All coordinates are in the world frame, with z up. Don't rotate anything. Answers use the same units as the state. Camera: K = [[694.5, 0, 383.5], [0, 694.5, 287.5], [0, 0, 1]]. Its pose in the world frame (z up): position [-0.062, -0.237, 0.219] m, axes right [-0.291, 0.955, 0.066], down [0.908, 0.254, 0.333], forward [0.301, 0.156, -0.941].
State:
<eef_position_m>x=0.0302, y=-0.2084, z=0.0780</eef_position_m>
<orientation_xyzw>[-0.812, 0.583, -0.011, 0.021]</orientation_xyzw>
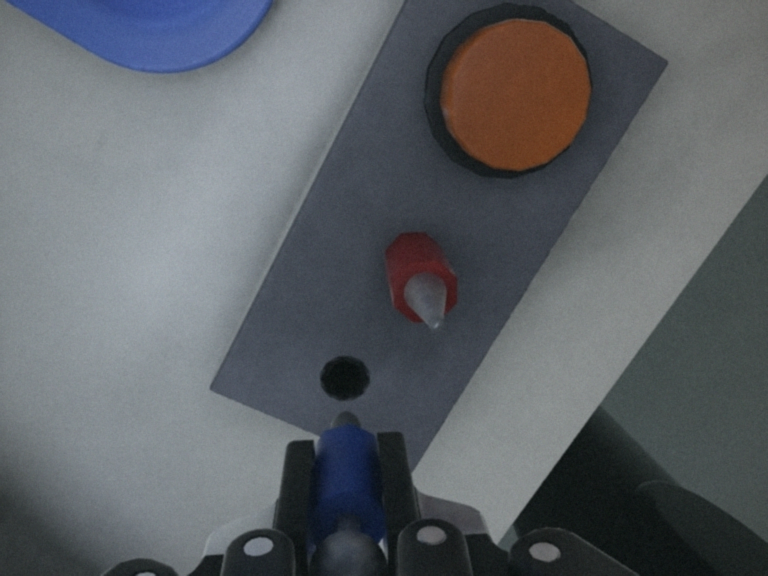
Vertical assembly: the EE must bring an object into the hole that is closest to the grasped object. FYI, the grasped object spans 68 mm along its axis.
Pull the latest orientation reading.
[-0.812, 0.583, -0.011, 0.021]
